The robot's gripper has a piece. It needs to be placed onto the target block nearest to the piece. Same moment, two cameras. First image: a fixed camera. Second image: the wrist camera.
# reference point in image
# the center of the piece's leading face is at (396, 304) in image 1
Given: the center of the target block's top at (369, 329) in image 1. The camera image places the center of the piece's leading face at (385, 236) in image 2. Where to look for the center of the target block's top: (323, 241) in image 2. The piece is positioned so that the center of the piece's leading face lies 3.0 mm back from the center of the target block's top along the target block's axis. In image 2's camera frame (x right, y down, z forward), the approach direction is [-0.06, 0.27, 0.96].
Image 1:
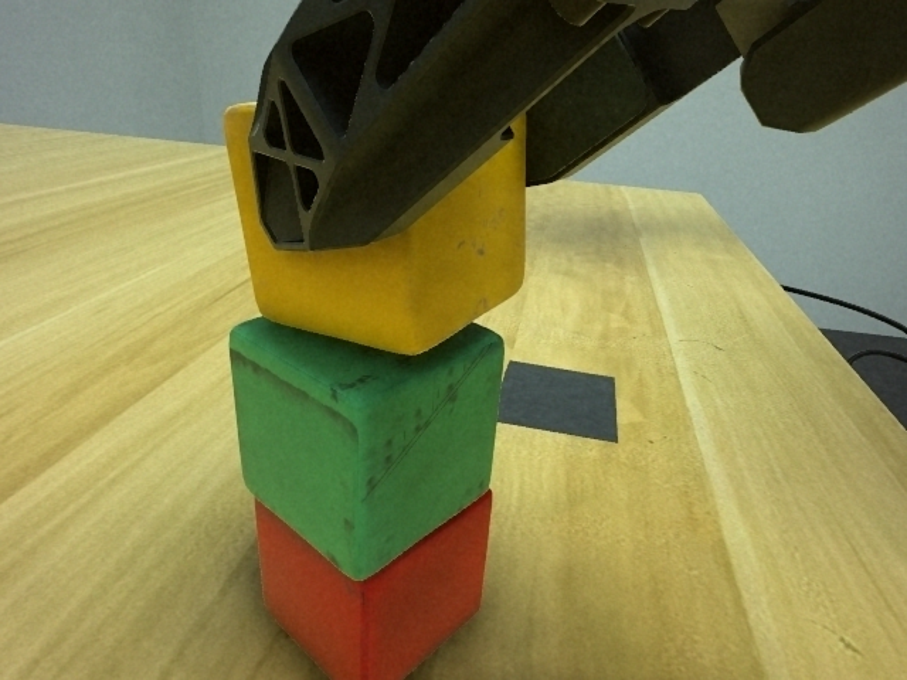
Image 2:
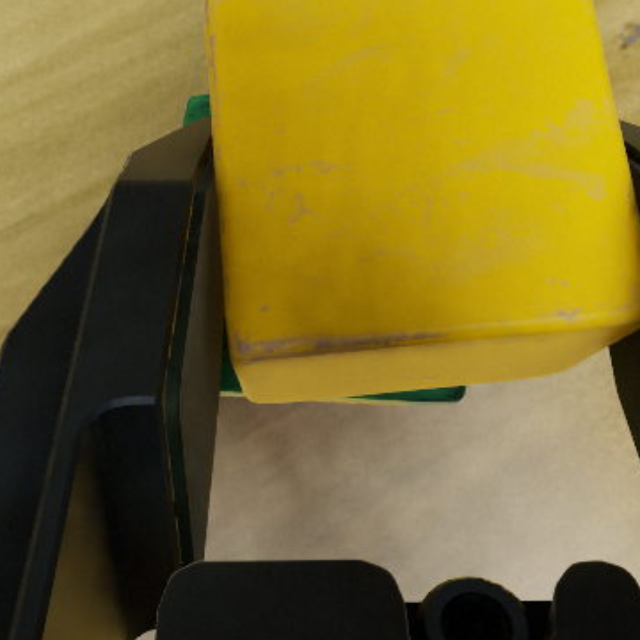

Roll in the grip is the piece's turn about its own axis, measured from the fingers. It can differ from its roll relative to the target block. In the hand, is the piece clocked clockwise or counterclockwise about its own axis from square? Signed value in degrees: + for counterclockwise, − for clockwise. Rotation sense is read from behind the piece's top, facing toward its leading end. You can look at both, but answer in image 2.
+5
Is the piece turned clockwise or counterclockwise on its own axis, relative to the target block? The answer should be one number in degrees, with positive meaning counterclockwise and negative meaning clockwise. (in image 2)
+8
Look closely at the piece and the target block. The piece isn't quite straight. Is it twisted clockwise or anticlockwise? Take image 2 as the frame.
anticlockwise
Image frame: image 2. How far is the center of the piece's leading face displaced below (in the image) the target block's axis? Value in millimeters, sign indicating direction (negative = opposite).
-0.3
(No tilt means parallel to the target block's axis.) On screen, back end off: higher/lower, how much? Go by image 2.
Higher, 6°
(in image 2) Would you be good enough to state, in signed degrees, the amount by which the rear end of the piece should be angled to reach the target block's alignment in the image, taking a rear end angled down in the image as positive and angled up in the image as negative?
+6°
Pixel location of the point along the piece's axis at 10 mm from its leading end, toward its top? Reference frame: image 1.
(392, 258)
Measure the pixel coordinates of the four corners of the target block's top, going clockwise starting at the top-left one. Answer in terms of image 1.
(222, 323), (377, 280), (510, 334), (357, 403)
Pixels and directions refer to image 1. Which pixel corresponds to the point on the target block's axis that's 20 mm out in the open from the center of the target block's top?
(370, 231)
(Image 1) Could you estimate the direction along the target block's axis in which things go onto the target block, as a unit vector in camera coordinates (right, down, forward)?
[-0.07, 0.90, 0.42]
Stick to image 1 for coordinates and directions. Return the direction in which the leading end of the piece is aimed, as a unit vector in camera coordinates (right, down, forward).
[0.04, 0.91, 0.40]
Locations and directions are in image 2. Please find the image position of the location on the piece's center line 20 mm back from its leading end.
(399, 192)
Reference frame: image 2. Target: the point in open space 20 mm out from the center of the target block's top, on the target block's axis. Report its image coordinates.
(336, 215)
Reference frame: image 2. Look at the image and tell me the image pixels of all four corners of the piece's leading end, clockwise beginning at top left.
(222, 107), (511, 83), (563, 377), (244, 408)
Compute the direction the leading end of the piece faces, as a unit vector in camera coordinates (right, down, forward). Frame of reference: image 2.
[-0.01, 0.36, 0.93]
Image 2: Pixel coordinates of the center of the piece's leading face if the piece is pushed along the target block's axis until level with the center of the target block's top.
(382, 240)
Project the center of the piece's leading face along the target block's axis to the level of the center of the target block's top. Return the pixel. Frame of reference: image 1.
(396, 318)
